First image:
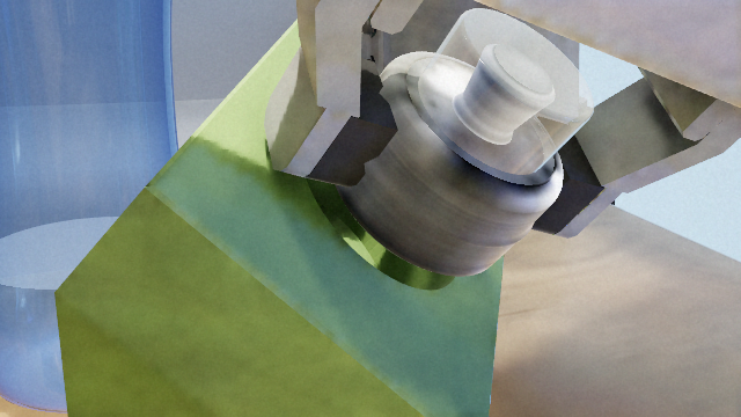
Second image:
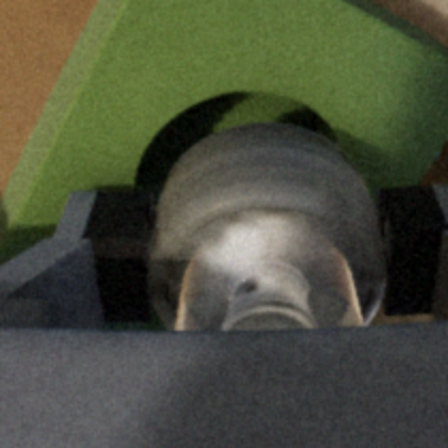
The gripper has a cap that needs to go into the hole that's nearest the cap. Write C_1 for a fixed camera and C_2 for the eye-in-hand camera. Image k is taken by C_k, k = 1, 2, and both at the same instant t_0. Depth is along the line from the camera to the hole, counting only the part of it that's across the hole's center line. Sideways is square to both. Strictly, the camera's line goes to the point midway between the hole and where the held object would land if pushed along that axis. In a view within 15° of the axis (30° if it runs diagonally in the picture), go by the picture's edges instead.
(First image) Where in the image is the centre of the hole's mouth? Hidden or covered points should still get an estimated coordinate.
(383, 202)
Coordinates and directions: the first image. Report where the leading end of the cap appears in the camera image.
(416, 198)
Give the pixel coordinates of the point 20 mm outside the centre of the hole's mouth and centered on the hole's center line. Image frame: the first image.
(452, 140)
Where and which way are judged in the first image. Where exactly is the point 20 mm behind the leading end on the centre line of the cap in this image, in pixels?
(472, 128)
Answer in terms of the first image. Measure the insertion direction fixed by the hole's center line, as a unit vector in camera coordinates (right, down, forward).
[-0.65, 0.59, 0.48]
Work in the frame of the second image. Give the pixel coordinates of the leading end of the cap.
(264, 214)
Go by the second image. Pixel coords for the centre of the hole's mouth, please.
(242, 191)
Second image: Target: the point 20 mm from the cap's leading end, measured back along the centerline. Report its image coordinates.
(267, 279)
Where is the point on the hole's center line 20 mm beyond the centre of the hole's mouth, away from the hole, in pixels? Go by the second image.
(264, 250)
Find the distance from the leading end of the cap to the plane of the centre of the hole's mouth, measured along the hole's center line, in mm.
5.6 mm
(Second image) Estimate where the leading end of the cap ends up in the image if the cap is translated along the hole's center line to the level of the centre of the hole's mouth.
(258, 199)
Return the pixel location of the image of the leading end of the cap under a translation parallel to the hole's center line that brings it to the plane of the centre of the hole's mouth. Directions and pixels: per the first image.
(397, 215)
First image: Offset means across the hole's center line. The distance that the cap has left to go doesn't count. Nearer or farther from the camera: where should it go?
nearer
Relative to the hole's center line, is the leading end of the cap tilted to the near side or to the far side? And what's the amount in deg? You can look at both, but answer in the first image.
Far side, 8°
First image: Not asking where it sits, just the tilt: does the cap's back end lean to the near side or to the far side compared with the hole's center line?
Near side
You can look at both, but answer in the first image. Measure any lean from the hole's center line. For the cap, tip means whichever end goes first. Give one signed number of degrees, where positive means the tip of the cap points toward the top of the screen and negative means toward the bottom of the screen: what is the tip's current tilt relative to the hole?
-8
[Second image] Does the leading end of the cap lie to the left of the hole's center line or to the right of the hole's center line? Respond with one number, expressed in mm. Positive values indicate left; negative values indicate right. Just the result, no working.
-2.4
